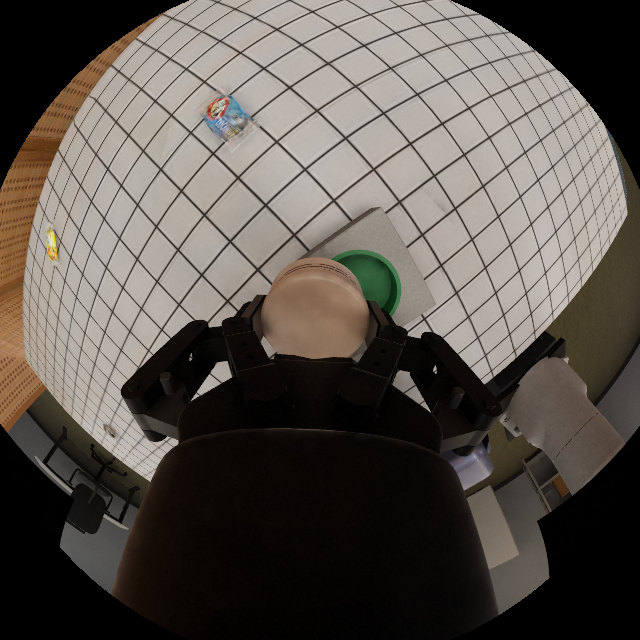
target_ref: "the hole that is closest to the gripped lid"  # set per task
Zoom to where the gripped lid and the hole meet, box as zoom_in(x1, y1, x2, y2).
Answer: zoom_in(210, 130, 480, 400)
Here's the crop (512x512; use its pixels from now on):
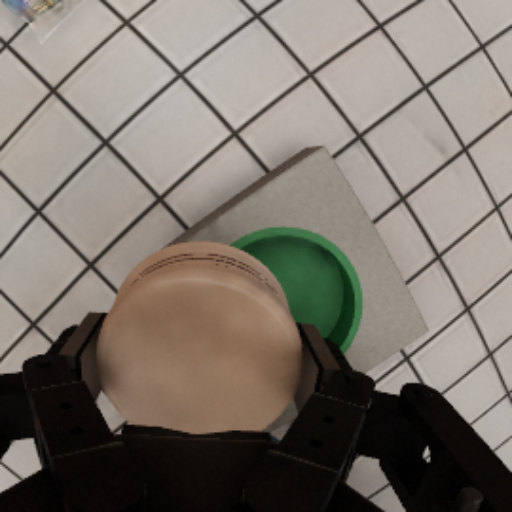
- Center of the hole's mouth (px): (281, 311)
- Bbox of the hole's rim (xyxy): [205, 236, 355, 379]
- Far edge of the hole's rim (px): (295, 377)
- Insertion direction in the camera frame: [-0.01, -0.42, 0.91]
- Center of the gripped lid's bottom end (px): (200, 326)
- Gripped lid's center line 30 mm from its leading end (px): (198, 371)
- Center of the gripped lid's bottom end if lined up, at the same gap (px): (294, 338)
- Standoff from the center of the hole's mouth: 30.2 mm
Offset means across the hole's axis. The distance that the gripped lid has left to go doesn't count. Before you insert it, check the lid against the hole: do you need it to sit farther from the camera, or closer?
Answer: Farther
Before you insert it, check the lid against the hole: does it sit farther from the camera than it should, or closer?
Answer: Closer
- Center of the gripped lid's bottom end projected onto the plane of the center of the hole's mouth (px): (201, 301)
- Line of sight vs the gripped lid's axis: 27°
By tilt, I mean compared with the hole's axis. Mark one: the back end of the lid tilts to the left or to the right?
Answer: left
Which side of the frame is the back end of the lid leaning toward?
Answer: Left
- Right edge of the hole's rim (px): (354, 293)
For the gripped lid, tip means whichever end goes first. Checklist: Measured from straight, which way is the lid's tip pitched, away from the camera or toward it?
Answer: The tip is pitched 6° toward the camera.
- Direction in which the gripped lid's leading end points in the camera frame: [0.01, -0.52, 0.85]
